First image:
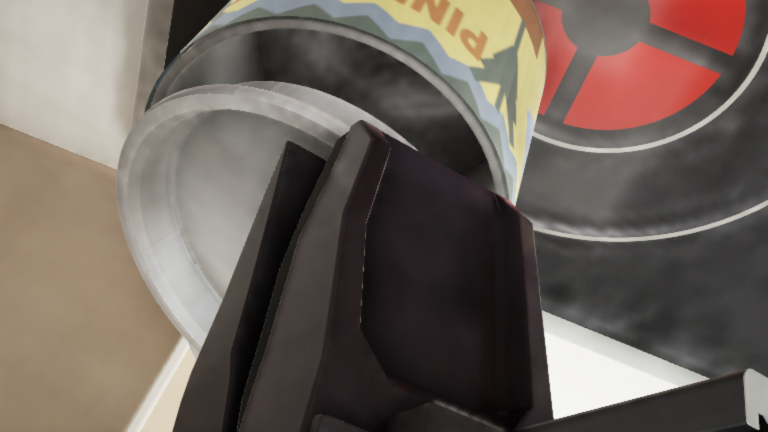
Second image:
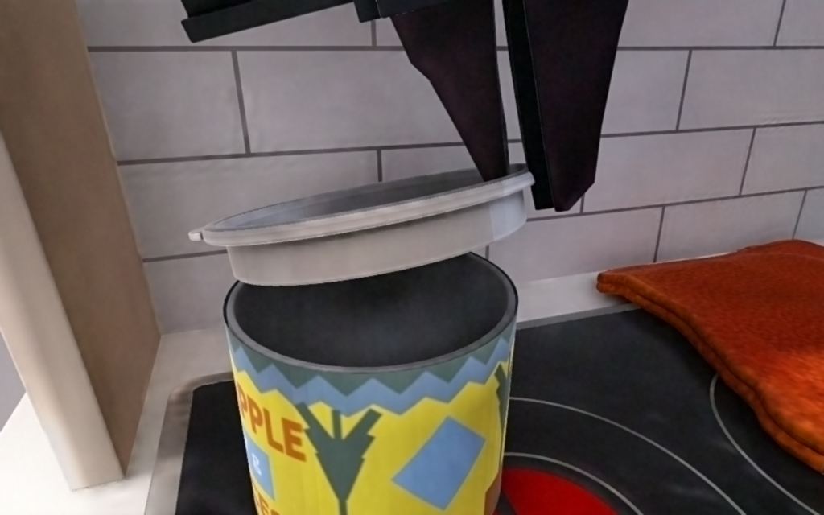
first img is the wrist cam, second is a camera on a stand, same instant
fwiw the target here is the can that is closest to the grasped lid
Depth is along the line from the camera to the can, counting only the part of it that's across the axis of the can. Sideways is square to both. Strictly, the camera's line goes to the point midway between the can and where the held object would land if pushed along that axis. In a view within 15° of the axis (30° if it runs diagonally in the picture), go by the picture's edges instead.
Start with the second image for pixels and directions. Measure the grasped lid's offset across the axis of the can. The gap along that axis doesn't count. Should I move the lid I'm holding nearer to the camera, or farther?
I should move it farther.
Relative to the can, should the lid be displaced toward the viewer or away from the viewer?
Away from the viewer
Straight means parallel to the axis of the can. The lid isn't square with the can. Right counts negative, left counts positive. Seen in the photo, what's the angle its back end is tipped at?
9°
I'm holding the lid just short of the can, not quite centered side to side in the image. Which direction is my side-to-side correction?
Leftward.
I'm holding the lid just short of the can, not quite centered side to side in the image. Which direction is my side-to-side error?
Rightward.
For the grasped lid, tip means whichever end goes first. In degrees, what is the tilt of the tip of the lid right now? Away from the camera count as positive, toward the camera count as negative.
-12°
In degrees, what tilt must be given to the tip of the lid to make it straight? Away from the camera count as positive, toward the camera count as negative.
+12°
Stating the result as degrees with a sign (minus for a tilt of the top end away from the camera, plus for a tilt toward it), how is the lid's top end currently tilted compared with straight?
-12°
